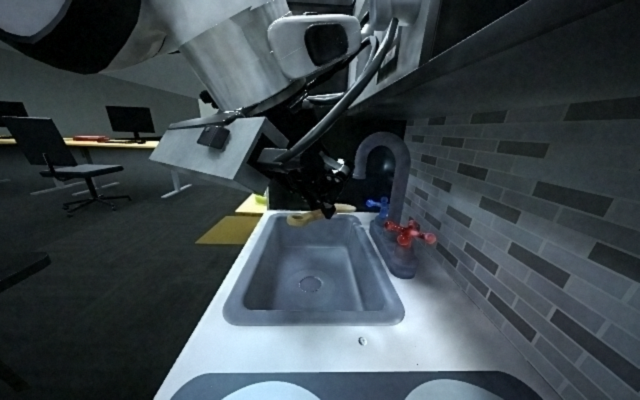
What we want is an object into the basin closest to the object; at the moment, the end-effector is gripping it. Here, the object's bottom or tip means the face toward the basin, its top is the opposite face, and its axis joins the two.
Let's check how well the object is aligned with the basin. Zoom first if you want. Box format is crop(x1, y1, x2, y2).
crop(160, 60, 500, 400)
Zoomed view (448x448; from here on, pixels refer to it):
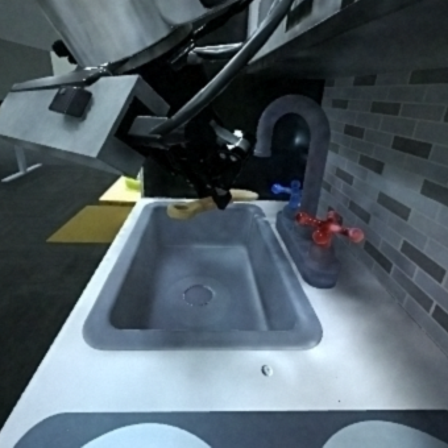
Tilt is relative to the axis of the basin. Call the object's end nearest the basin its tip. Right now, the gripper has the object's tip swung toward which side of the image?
Left
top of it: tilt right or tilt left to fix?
left
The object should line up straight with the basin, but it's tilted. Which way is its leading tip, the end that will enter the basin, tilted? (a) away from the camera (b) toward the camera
b
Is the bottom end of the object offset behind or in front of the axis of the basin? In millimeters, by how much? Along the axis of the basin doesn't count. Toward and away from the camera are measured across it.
Unclear from this view: probably between 18 mm behind and 30 mm behind. A closer look or another angle would help.
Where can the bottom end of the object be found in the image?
(219, 203)
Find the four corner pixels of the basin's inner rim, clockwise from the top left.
(153, 204), (252, 206), (306, 331), (99, 330)
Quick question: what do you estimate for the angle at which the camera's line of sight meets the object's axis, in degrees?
73°
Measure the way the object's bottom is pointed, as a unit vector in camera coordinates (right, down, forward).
[-0.12, 0.97, 0.23]
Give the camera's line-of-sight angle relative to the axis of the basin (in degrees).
57°
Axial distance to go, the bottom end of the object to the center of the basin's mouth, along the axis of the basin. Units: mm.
47 mm
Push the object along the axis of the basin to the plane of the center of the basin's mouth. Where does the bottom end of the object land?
(217, 237)
